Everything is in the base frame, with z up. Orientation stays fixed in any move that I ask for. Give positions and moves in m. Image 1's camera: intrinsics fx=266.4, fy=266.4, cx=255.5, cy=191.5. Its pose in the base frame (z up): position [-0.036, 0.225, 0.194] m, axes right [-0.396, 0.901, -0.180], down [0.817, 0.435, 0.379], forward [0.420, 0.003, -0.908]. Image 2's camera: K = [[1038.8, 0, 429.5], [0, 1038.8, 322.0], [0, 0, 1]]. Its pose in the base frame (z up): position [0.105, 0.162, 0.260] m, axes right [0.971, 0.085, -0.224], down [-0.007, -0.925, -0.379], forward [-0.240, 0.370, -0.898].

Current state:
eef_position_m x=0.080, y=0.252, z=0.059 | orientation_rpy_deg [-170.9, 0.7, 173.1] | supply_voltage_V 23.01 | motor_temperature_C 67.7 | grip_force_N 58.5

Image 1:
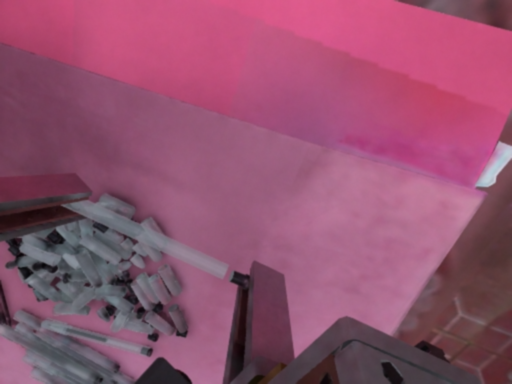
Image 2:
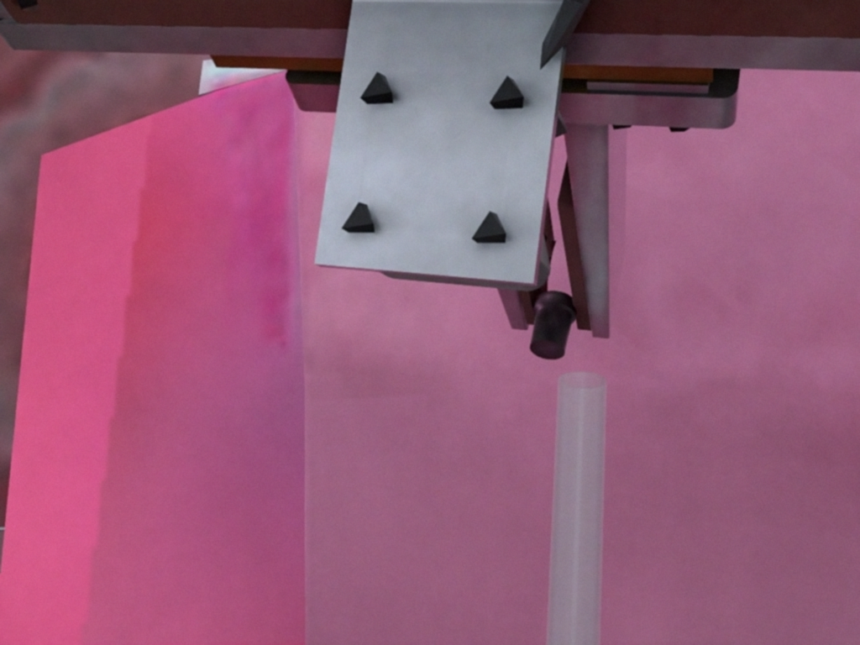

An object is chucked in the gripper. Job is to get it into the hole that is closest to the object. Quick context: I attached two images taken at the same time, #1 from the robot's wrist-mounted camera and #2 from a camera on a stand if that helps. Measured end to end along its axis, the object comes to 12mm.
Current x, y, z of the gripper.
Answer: x=0.080, y=0.252, z=0.059
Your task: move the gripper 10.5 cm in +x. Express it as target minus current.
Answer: x=0.105, y=0.000, z=0.000
